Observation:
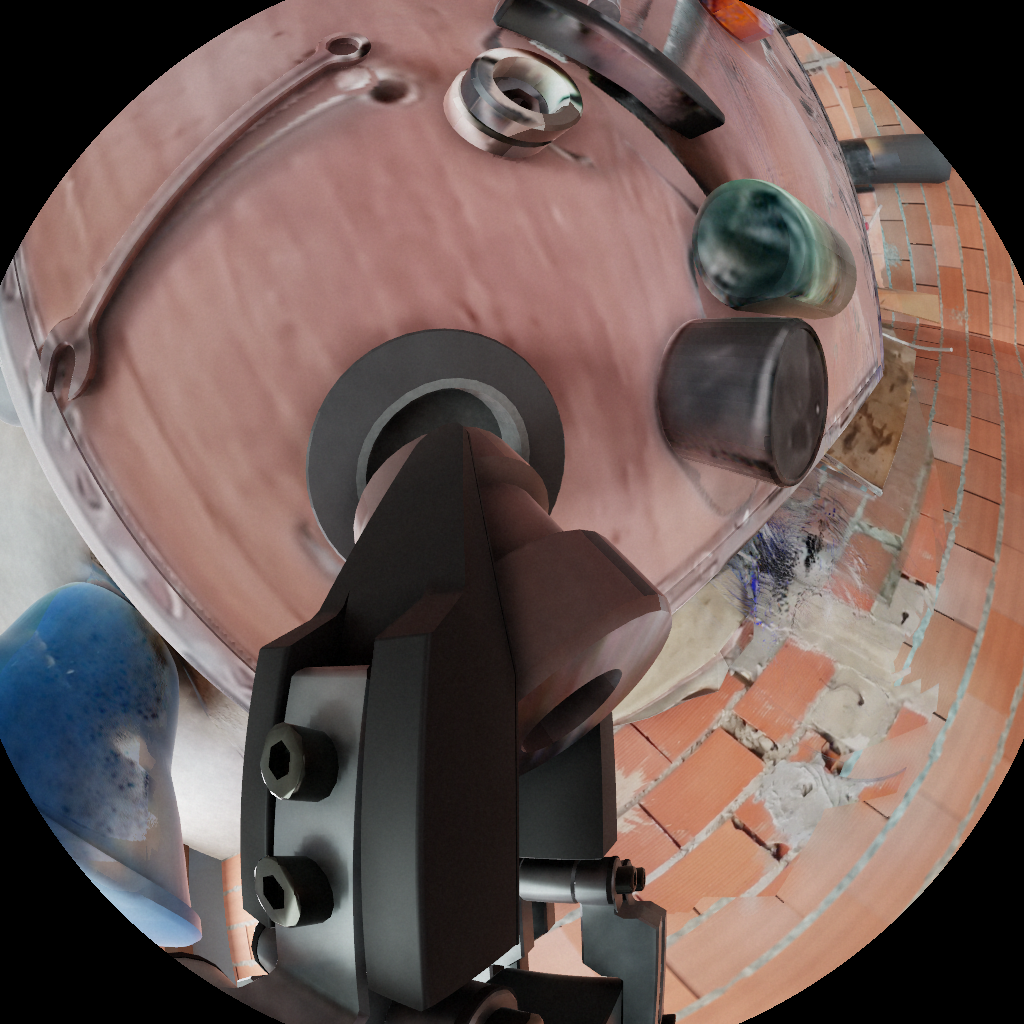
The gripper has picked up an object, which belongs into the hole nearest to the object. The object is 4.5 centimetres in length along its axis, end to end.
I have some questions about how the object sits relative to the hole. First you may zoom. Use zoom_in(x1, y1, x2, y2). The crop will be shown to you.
zoom_in(160, 290, 720, 850)
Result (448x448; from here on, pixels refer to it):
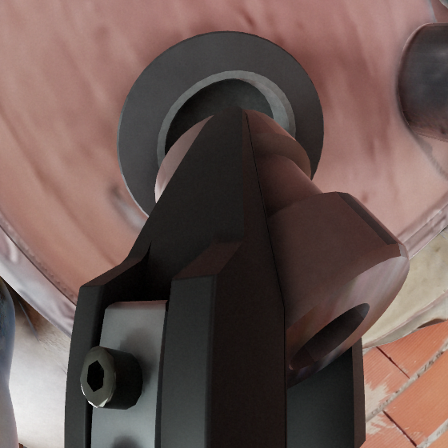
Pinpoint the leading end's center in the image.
(222, 174)
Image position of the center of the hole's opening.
(230, 144)
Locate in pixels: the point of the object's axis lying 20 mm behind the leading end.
(265, 227)
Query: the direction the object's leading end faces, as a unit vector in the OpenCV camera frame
[-0.54, -0.51, 0.67]
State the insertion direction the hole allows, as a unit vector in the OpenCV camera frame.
[-0.44, -0.31, 0.84]
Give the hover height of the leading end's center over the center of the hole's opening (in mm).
10.8
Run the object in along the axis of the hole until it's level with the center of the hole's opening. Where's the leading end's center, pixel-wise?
(212, 162)
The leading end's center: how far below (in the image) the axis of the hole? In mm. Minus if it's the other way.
+4.5
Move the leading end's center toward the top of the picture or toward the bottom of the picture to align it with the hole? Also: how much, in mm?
4.5 mm up
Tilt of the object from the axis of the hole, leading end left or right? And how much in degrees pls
8° left
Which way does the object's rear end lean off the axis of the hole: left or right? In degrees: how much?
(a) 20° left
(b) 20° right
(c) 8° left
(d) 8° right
d
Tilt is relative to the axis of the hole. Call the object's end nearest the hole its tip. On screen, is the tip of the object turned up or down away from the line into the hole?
up
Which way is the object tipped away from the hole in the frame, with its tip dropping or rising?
rising
